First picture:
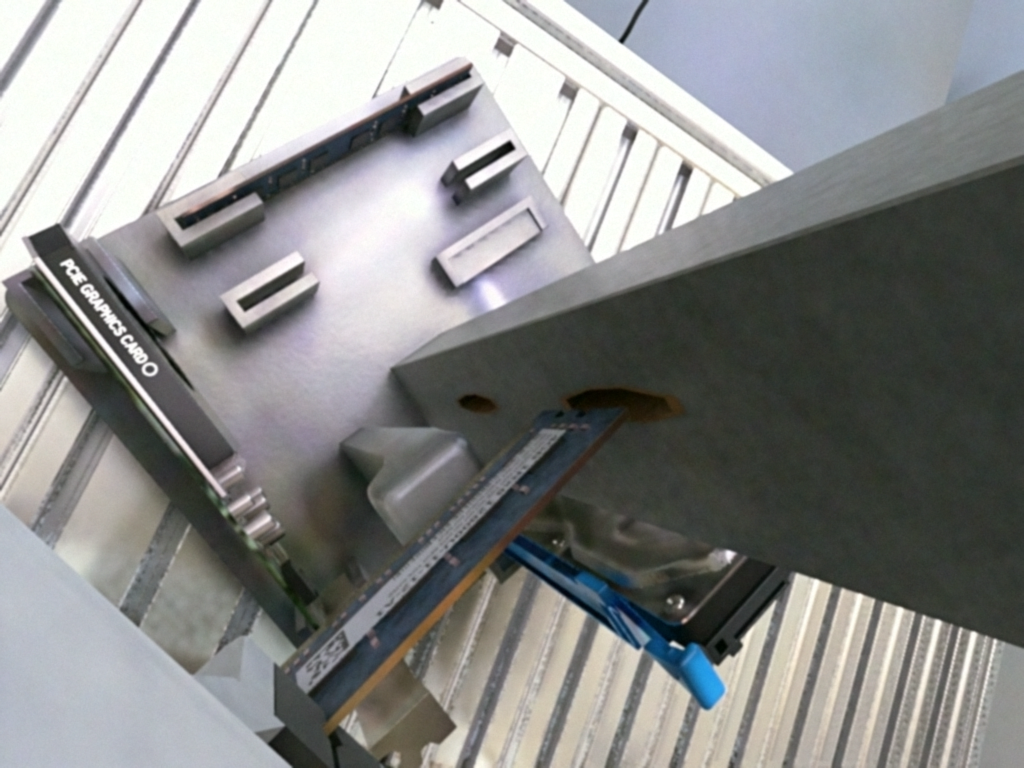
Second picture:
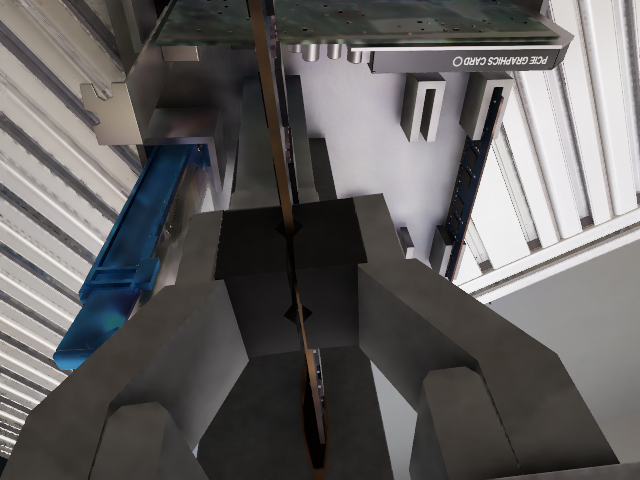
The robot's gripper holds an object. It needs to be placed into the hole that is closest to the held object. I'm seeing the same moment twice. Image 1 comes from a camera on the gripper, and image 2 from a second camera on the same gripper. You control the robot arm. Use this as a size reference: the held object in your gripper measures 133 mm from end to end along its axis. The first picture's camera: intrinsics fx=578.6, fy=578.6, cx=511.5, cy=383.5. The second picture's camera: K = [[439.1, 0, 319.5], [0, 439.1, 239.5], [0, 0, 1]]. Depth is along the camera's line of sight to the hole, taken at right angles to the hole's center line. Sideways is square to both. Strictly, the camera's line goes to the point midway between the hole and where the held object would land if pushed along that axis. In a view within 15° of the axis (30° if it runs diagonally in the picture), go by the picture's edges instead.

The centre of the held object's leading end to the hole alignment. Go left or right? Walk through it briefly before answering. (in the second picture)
Leading end at [318, 391], hole at [314, 409]
Gap along the axis ≈ 4.3 mm
Pushed straight in, it lands at [318, 399]
Its miss has a component of 3.7 px right
Scale that way ≈ 3.42 px/mm
Offset = 3.7 / 3.42 = 1.1 mm
Final answer: Left
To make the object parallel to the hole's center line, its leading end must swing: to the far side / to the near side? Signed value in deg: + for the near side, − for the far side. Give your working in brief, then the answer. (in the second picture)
If it were straight, the object would be seen about 31° from end-on
It's seen about 29° from end-on
Its tail end leans 31 - 29 = 2° to the near side, so its leading end points to the far side
Final answer: 2
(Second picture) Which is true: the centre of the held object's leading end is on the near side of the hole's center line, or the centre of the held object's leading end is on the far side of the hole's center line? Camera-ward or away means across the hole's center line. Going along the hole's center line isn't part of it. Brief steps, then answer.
The second picture: leading end at [318, 391], hole at [314, 409]
The first picture: leading end at [581, 411], hole at [611, 404]
Let g be the gap along the axis, d the offset away from the second picture's camera, and s the offset to the right in the second picture
s ≈ 1.1 mm
In the second picture it looks 4.8 mm out along the axis: 0.49 g + 0.87 d - 0.01 s = 4.8
In the first picture it looks 4.9 mm out along the axis: 0.91 g + 0.38 d - 0.17 s = 4.9
Solving: g = 4.3 mm, d = 3.1 mm
Final answer: Far side
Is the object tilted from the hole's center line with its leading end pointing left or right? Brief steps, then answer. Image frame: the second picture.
Leading end at [318, 391]
50 mm back along its center line: [301, 272]
If it were straight, that would be at [320, 264]
The difference has a component of 18.9 px left
At about 4.66 px/mm, that's 18.9 / 4.66 = 4.1 mm
Its tail end leans asin(4.1 / 50) = 5° that way, so its leading end points right
Final answer: Right
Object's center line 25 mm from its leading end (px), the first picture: [483, 510]
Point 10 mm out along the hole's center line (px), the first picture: [570, 437]
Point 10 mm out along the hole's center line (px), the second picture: [314, 390]
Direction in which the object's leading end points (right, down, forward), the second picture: [0.07, 0.74, 0.67]
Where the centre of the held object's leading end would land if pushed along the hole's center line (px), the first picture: [598, 398]
